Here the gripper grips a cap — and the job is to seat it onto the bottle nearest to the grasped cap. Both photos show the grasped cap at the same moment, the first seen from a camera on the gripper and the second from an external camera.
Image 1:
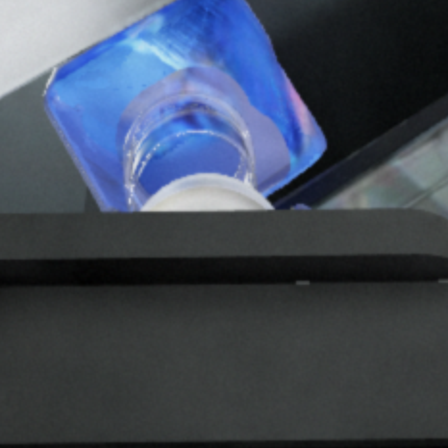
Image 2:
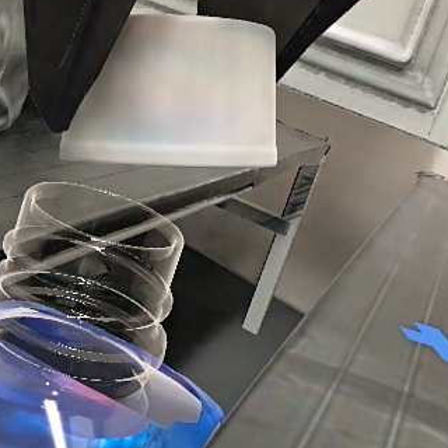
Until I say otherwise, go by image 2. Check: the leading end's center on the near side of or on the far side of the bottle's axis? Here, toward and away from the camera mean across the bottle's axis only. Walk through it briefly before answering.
Image 2: leading end at (168, 161), bottle at (106, 212)
Image 1: leading end at (208, 271), bottle at (193, 195)
Let g be the gap along the axis, d the offset away from image 2's camera, and s the offset to the right in image 2
s ≈ 8.1 mm
In image 2 it looks 12.7 mm out along the axis: 0.96 g + 0.29 d - 0.01 s = 12.7
In image 1 it looks -0.6 mm across the axis (right is positive): 0.81 d + 0.58 s = -0.6
Solving: g = 15.3 mm, d = -6.5 mm
Answer: near side
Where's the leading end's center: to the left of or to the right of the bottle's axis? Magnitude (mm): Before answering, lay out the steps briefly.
Leading end at (168, 161), bottle at (106, 212)
Gap along the axis ≈ 15.3 mm
Pushed straight on, it lands at (142, 235)
Its miss has a component of 41.7 px right
Scale that way ≈ 5.15 px/mm
Offset = 41.7 / 5.15 = 8.1 mm
Answer: right, 8.1 mm
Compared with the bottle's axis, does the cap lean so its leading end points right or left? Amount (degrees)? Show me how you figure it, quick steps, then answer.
Leading end at (168, 161)
20 mm back along its center line: (171, 55)
If it were straight, that would be at (203, 61)
The difference has a component of 31.1 px left
At about 5.35 px/mm, that's 31.1 / 5.35 = 5.8 mm
Its tail end leans asin(5.8 / 20) = 17° that way, so its leading end points right
Answer: right, 17 deg
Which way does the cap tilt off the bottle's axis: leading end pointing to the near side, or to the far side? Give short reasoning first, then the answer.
If it were straight, the cap would be seen about 78° from end-on
It's seen about 87° from end-on
Its tail end leans 87 - 78 = 9° to the far side, so its leading end points to the near side
Answer: near side
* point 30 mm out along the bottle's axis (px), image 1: (208, 260)
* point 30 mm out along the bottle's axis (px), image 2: (154, 70)
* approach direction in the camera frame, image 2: [-0.32, 0.94, 0.14]
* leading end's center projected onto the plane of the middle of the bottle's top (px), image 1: (200, 237)
